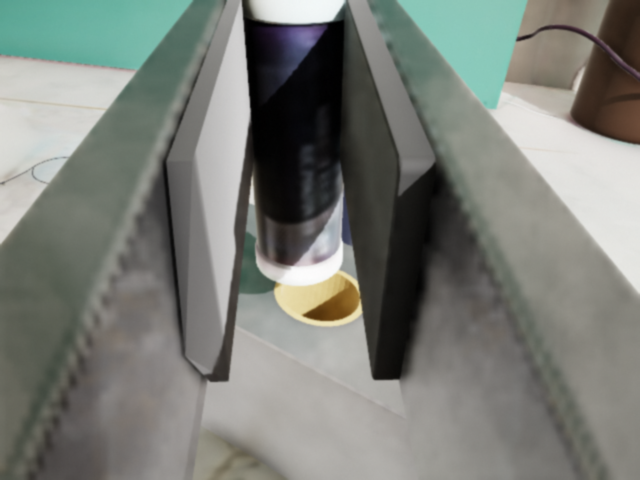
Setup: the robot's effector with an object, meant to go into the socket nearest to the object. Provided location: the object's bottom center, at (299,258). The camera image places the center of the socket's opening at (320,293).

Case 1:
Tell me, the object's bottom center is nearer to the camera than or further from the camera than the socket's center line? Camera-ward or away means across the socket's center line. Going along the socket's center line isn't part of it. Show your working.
Bottom at (299,258), socket at (320,293)
Gap along the axis ≈ 15.0 mm
Pushed straight in, it lands at (292,308)
Its miss has a component of 18.9 px nearer to the camera
Scale that way ≈ 2.65 px/mm
Offset = 18.9 / 2.65 = 7.1 mm
=> Nearer

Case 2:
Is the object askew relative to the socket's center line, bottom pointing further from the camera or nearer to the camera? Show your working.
If it were straight, the object would be seen about 54° from end-on
It's seen about 52° from end-on
Its top leans 54 - 52 = 2° nearer to the camera, so its bottom points further from the camera
=> Further

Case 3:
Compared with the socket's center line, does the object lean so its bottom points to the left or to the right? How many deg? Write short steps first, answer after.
Bottom at (299,258)
50 mm back along its center line: (296,26)
If it were straight, that would be at (331,27)
The difference has a component of 33.9 px to the left
At about 5.87 px/mm, that's 33.9 / 5.87 = 5.8 mm
Its top leans asin(5.8 / 50) = 7° that way, so its bottom points to the right
=> 7° right

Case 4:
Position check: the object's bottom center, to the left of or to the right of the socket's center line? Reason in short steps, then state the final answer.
Bottom at (299,258), socket at (320,293)
Gap along the axis ≈ 15.0 mm
Pushed straight in, it lands at (292,308)
Its miss has a component of 25.5 px to the left
Scale that way ≈ 4.02 px/mm
Offset = 25.5 / 4.02 = 6.3 mm
=> Left
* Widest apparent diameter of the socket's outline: 79 px
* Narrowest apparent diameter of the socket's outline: 51 px
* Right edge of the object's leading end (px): (342,261)
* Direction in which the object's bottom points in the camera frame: [-0.01, 0.80, 0.59]
